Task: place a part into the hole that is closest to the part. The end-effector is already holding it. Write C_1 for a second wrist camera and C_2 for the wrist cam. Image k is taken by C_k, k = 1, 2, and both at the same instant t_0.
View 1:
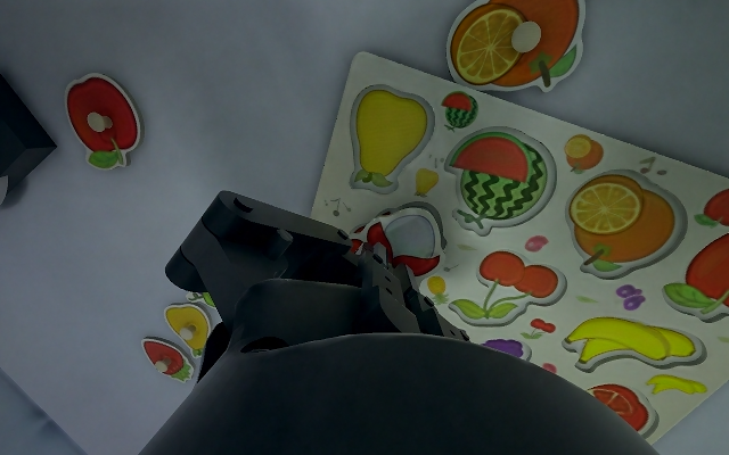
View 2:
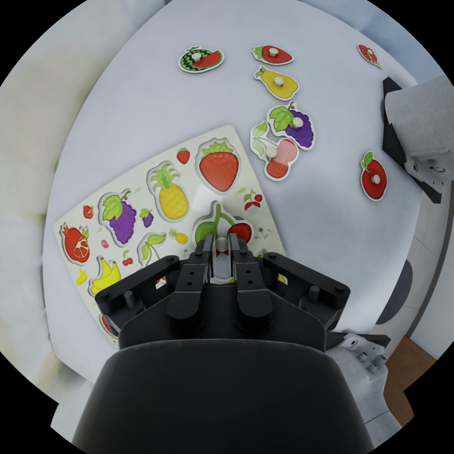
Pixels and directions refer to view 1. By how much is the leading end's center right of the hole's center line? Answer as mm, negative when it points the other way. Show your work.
Leading end at [387, 261], hole at [395, 248]
Gap along the axis ≈ 26.3 mm
Pushed straight in, it lands at [392, 244]
Its miss has a component of 4.2 px left
Scale that way ≈ 1.46 px/mm
Offset = 4.2 / 1.46 = 2.9 mm
Answer: -2.9
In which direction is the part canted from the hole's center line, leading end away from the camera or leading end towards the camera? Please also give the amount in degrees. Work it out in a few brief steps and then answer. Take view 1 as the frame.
Leading end at [387, 261]
10 mm back along its center line: [387, 268]
If it were straight, that would be at [385, 269]
The difference has a component of 1.5 px towards the camera
At about 1.54 px/mm, that's 1.5 / 1.54 = 1.0 mm
Its back end leans asin(1.0 / 10) = 6° that way, so its leading end points away from the camera
Answer: away, 6°
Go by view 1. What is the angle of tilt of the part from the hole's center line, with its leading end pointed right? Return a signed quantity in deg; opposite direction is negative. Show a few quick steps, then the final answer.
Leading end at [387, 261]
10 mm back along its center line: [387, 268]
If it were straight, that would be at [385, 269]
The difference has a component of 1.0 px right
At about 1.76 px/mm, that's 1.0 / 1.76 = 0.6 mm
Its back end leans asin(0.6 / 10) = 3° that way, so its leading end points left
Answer: -3
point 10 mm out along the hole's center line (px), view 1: [394, 255]
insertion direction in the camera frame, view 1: [0.19, -0.34, 0.92]
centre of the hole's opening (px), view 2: [217, 238]
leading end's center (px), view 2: [220, 243]
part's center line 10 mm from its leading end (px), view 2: [220, 247]
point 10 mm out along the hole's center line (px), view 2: [217, 239]
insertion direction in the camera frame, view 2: [-0.01, -0.11, 0.99]
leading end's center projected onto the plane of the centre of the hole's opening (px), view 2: [221, 239]
